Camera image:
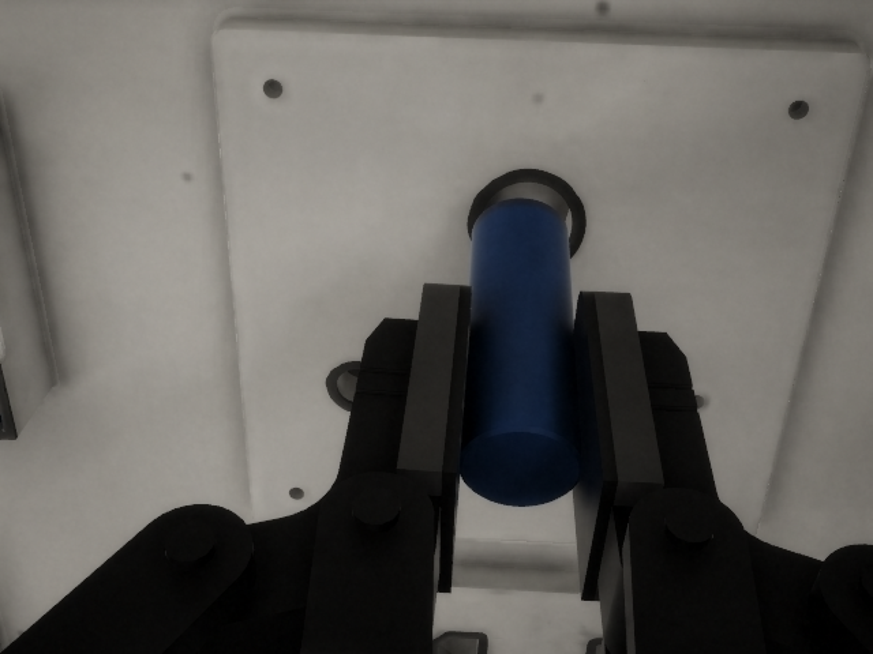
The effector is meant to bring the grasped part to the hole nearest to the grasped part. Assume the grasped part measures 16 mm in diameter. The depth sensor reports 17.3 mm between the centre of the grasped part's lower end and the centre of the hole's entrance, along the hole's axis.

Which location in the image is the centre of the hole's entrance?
(526, 224)

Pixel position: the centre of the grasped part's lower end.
(519, 235)

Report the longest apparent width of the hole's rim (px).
92 px

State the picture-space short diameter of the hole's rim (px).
82 px

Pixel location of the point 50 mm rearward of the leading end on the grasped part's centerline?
(519, 469)

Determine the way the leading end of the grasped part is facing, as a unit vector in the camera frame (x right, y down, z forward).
[0.06, -0.67, 0.74]

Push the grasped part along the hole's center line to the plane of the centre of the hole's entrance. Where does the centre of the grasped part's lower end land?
(517, 195)

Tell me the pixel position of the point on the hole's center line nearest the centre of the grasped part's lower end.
(529, 266)

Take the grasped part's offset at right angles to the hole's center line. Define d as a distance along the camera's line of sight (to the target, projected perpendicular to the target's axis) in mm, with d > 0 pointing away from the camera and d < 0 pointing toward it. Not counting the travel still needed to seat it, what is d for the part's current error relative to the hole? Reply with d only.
-6

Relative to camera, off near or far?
Near

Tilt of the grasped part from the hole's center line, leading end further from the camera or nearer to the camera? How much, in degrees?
nearer, 12.0°

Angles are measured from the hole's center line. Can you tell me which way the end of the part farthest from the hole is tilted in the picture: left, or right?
Left
